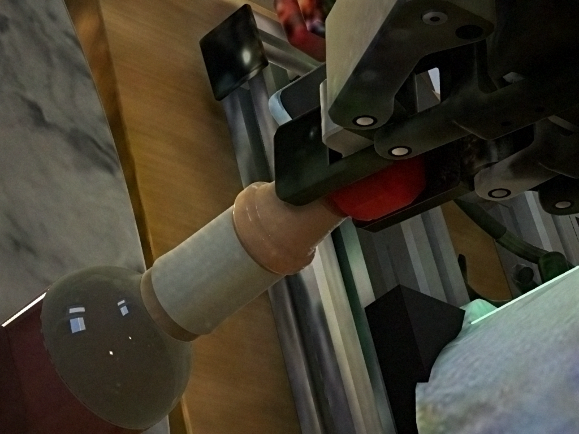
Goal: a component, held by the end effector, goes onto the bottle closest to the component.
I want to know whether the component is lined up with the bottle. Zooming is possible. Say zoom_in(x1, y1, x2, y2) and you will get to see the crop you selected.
zoom_in(270, 110, 400, 240)
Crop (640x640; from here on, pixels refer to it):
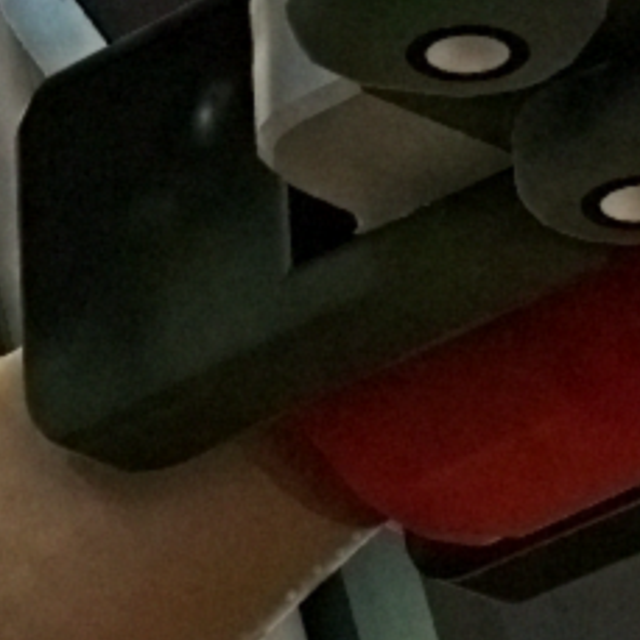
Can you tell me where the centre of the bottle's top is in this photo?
[292, 384]
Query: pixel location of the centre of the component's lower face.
[409, 331]
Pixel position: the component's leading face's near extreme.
[290, 409]
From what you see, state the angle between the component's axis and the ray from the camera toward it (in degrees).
53°
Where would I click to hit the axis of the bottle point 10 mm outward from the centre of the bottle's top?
[429, 284]
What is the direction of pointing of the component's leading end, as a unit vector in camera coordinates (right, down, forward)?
[-0.70, 0.32, 0.64]
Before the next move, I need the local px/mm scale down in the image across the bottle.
18.9
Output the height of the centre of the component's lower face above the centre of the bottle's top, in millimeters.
6 mm
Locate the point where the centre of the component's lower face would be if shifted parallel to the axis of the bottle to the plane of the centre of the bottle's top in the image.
[323, 393]
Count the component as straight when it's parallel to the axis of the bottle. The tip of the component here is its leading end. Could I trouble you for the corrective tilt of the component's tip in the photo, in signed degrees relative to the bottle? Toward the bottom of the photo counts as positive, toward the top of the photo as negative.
+9°
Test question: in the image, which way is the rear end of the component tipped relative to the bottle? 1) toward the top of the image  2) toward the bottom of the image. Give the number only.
2
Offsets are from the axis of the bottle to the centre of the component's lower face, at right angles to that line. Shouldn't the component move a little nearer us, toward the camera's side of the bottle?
Yes
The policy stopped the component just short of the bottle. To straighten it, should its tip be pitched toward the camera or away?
Its tip should be pitched toward the camera.
